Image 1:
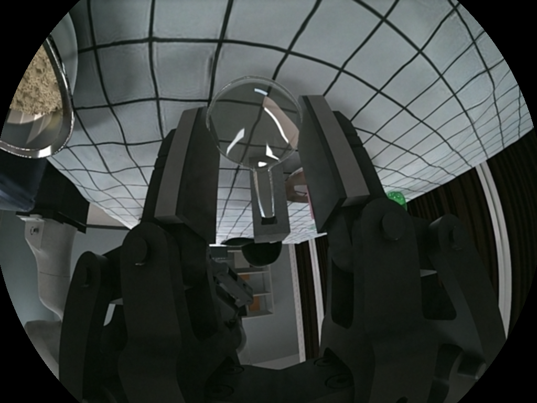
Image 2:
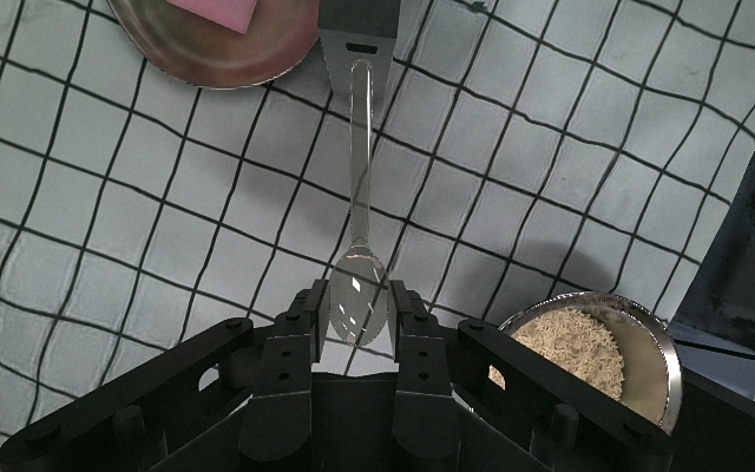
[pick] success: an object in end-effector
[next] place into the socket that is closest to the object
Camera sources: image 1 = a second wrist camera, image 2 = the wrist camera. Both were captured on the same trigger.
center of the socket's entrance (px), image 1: (269, 220)
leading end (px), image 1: (268, 216)
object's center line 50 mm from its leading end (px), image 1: (265, 194)
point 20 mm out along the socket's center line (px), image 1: (270, 214)
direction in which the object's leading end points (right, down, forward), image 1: [0.03, 0.34, 0.94]
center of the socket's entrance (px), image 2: (361, 48)
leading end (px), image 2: (362, 60)
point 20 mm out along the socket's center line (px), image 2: (357, 95)
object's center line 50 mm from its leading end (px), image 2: (360, 172)
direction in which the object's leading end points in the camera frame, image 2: [0.02, -0.99, -0.11]
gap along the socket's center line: 3.4 mm
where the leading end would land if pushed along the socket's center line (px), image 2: (362, 52)
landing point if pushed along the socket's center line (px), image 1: (268, 217)
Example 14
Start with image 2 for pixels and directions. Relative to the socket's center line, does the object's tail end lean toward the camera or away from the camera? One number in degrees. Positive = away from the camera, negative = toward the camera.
1
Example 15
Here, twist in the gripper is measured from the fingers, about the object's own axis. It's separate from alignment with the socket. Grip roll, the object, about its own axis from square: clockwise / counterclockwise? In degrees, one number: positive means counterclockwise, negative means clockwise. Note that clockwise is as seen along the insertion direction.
-1
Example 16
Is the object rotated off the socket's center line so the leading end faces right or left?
left
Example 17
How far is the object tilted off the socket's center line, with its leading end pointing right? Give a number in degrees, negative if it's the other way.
-5
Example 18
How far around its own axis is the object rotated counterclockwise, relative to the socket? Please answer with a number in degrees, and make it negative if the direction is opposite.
-1
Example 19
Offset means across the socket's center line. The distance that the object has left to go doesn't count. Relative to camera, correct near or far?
Near
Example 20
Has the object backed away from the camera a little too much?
Yes
